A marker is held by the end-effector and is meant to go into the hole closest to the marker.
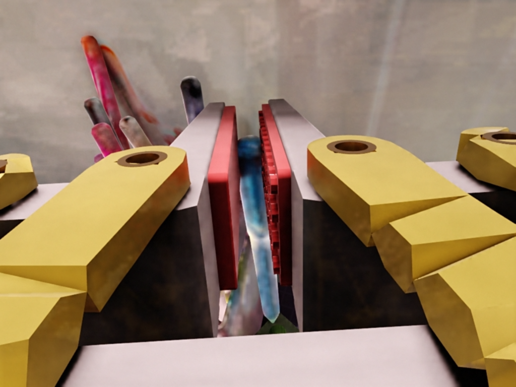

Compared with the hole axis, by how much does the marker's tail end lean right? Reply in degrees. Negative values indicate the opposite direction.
1
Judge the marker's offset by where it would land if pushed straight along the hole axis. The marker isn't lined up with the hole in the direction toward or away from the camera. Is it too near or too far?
Too far
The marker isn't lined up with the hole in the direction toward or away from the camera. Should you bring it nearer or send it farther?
Nearer
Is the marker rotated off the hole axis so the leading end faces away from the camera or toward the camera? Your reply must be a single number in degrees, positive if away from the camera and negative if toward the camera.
-1
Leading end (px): (272, 321)
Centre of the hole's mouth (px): (277, 333)
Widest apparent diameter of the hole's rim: 18 px
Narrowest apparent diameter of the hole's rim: 17 px
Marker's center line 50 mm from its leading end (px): (267, 277)
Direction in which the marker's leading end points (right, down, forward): [0.08, 0.65, 0.76]
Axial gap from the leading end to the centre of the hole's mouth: 0.71 cm
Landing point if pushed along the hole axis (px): (273, 326)
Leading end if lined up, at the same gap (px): (277, 328)
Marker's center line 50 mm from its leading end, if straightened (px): (266, 280)
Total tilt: 1°
